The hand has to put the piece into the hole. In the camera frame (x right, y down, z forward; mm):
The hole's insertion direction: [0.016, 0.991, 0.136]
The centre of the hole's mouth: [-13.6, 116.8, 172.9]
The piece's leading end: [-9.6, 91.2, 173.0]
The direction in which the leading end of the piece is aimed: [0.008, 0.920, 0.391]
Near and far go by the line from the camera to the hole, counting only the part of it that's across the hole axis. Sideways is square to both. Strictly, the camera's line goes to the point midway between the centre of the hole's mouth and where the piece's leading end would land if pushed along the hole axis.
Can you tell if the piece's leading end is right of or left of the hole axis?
right
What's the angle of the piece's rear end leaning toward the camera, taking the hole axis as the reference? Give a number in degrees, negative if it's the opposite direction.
15
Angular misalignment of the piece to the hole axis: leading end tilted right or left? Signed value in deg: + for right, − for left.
1
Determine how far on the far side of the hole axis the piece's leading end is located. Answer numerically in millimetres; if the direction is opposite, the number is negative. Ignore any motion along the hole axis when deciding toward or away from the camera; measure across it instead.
3.2
